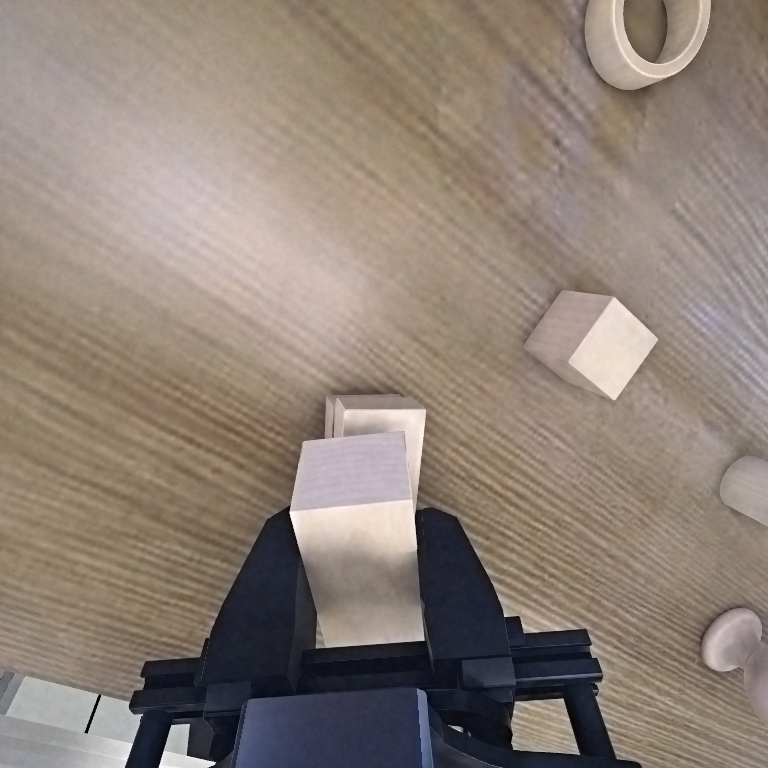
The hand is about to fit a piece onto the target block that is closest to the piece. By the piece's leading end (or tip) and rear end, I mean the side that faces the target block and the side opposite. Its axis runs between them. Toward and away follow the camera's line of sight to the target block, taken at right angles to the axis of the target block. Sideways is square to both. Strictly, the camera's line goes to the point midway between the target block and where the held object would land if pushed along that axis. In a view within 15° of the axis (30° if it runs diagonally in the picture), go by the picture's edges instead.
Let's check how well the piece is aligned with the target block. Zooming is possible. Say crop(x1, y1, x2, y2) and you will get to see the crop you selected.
crop(100, 270, 500, 670)
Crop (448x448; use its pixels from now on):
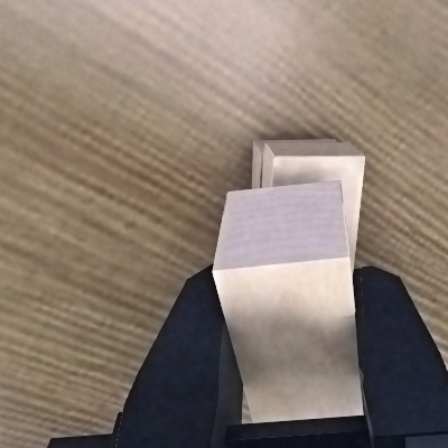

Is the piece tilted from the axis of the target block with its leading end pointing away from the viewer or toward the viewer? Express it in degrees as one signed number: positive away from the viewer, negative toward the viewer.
-8

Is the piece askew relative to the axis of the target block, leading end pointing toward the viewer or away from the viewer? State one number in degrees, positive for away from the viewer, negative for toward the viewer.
-8

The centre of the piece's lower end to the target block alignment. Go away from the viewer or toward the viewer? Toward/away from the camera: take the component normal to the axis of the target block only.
away

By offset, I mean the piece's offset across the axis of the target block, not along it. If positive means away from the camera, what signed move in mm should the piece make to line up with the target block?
+3 mm

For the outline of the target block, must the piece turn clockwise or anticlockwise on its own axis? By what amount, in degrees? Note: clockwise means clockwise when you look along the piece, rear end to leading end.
13 degrees clockwise

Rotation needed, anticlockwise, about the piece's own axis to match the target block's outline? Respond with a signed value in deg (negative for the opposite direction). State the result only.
-13

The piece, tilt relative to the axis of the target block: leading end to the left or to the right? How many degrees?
19 degrees right

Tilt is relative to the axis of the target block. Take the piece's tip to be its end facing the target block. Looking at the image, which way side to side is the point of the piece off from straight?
Right

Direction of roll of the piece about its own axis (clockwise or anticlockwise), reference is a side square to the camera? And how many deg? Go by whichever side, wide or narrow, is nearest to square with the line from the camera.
7 degrees anticlockwise
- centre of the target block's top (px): (313, 250)
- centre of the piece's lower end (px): (298, 272)
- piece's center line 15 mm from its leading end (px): (298, 314)
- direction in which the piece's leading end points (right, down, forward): [-0.03, -0.50, 0.87]
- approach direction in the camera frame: [-0.28, -0.26, 0.93]
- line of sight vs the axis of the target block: 32 degrees
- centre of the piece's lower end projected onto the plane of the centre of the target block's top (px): (288, 253)
